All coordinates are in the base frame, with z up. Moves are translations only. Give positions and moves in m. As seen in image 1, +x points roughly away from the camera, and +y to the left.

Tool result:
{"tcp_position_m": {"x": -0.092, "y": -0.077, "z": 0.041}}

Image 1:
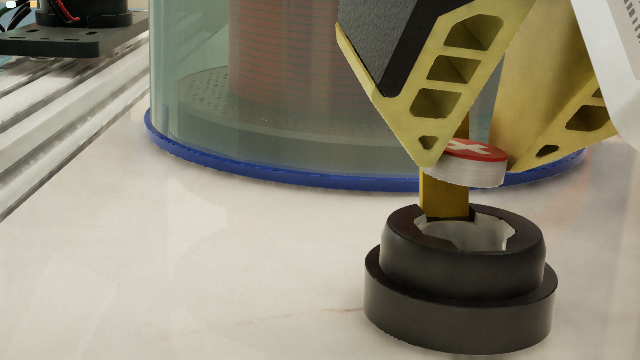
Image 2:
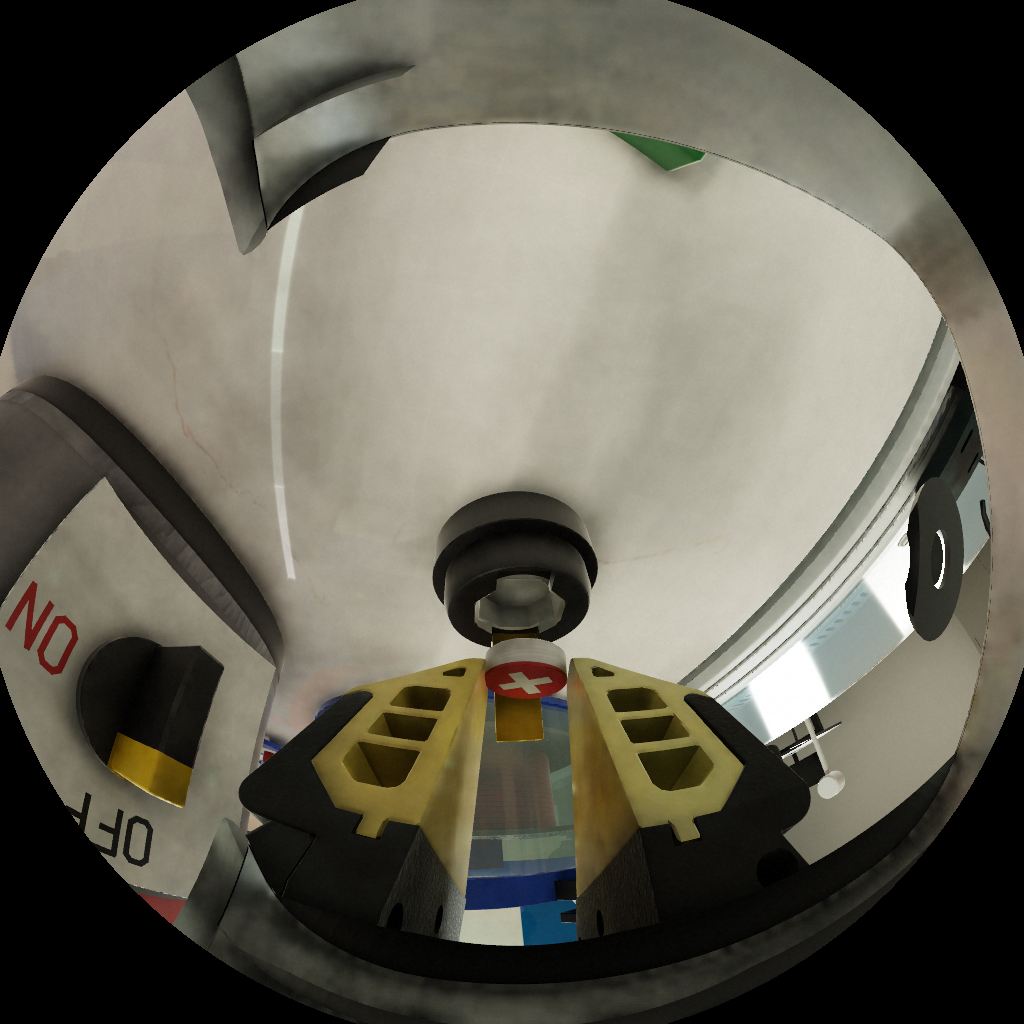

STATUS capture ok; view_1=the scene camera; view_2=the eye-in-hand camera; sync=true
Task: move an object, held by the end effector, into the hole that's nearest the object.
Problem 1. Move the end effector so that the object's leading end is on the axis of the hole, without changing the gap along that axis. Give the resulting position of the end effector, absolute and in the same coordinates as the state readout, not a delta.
{"x": -0.096, "y": -0.079, "z": 0.041}
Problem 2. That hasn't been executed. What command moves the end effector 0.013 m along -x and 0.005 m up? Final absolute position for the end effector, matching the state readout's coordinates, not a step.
{"x": -0.105, "y": -0.077, "z": 0.046}
